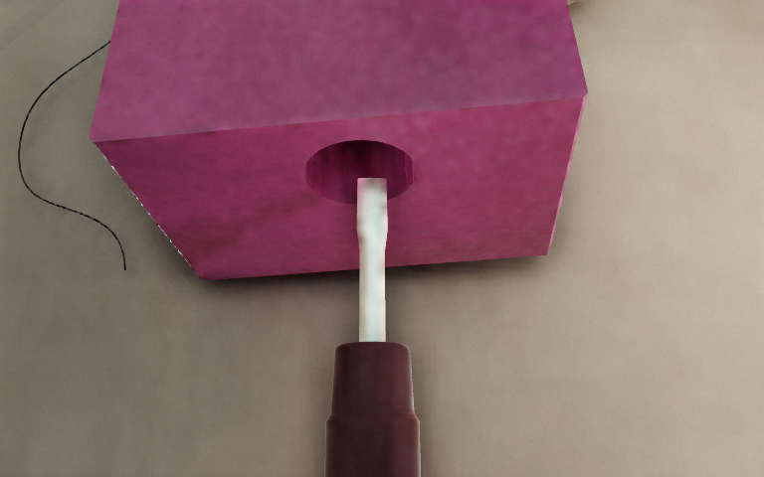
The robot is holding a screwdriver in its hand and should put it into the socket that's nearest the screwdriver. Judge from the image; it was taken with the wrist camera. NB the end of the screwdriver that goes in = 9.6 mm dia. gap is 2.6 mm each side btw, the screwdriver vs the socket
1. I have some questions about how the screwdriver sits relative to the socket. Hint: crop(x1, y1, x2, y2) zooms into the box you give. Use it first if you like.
crop(170, 110, 490, 430)
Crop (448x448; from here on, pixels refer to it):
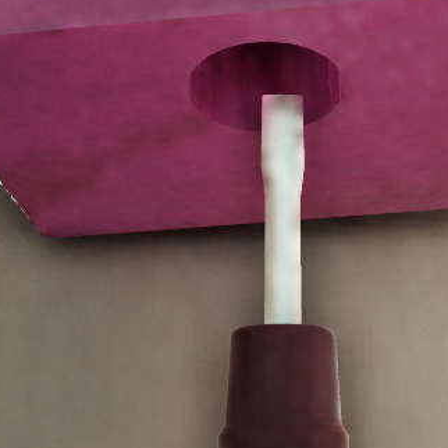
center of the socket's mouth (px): [266, 89]
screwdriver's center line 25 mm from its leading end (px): [283, 364]
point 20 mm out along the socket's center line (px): [269, 286]
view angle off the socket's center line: 55°
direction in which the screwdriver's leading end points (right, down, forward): [-0.01, -0.96, 0.29]
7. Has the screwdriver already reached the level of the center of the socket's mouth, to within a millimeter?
yes
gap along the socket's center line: 0.5 mm
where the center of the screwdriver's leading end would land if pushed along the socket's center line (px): [282, 91]
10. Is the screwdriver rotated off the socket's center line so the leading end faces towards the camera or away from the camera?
towards
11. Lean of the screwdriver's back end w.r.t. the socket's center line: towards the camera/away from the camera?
away
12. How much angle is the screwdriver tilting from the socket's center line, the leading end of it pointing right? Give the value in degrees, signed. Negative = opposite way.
1
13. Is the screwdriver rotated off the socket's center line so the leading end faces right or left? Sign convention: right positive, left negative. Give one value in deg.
1
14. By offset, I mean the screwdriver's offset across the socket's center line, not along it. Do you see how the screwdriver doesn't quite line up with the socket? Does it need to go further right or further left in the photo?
It needs to go further left.
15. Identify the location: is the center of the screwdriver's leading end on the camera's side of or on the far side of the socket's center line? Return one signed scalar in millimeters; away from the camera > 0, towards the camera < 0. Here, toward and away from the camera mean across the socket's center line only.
0.3
